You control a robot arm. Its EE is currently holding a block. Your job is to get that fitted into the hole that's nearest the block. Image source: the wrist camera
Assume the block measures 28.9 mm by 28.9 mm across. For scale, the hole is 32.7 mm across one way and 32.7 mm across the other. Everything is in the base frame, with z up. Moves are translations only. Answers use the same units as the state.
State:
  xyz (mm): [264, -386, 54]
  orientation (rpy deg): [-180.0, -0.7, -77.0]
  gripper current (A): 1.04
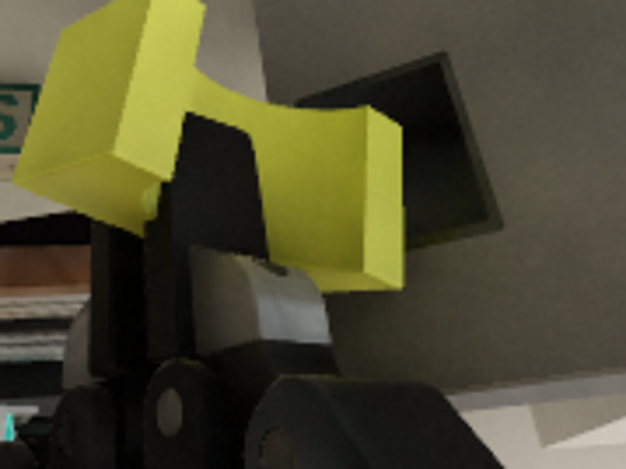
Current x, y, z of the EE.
[264, -386, 54]
